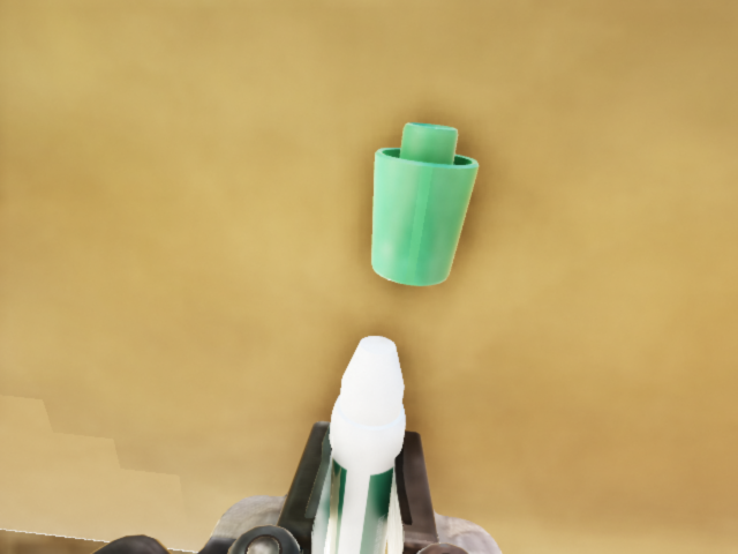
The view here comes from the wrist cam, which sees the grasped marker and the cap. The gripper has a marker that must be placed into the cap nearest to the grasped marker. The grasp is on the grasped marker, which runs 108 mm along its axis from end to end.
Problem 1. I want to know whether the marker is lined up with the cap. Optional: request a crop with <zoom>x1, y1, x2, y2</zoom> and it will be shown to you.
<zoom>170, 160, 500, 490</zoom>
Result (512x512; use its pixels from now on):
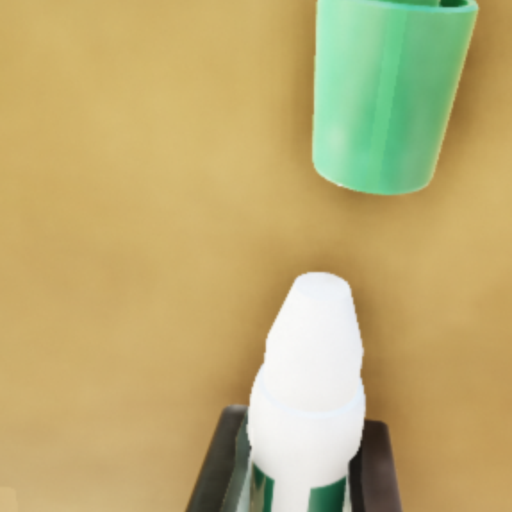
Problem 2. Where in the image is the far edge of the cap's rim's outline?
(373, 149)
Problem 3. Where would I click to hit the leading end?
(322, 286)
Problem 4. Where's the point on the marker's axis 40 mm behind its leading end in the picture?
(295, 497)
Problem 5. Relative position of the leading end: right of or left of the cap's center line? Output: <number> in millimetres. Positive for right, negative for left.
-5
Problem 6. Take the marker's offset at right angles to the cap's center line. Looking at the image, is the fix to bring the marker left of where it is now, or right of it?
The fix is to bring it right.
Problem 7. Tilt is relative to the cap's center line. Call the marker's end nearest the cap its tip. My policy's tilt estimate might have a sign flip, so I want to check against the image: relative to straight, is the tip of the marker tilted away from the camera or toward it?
The tip is tilted away from the camera.
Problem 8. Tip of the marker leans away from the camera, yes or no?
Yes
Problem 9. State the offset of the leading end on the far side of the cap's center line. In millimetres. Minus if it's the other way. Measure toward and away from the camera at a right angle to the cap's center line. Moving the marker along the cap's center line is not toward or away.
-3
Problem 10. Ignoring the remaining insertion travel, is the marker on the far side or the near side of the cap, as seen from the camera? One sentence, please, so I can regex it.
It is on the near side.
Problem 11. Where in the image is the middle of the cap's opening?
(372, 168)
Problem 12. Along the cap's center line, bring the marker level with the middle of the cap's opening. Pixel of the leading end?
(336, 171)
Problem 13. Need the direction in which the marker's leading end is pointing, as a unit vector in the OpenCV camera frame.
[0.10, -0.93, -0.35]
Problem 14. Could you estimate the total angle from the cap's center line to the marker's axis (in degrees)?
4°
